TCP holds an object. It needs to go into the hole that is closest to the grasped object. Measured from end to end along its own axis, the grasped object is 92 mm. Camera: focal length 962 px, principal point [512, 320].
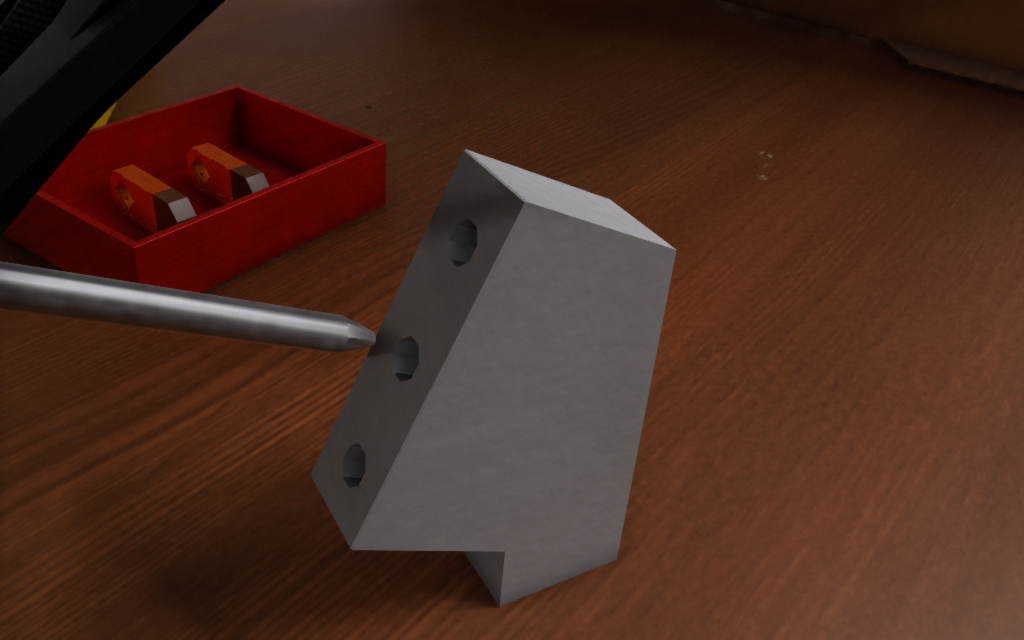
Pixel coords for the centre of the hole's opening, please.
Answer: [405, 358]
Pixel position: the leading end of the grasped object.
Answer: [373, 339]
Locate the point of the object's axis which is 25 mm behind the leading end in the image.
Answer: [250, 321]
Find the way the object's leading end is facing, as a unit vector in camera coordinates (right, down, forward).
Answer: [0.76, 0.13, 0.64]
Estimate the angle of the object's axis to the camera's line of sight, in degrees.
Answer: 58
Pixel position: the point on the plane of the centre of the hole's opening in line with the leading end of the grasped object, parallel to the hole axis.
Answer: [428, 348]
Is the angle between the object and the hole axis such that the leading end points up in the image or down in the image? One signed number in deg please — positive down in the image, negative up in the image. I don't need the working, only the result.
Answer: -1
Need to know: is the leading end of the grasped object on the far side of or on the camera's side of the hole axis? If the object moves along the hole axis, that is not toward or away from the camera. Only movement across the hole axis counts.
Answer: Camera's side
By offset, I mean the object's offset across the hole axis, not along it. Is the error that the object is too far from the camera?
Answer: No
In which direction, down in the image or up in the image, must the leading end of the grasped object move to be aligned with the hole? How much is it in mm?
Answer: 2.7 mm down
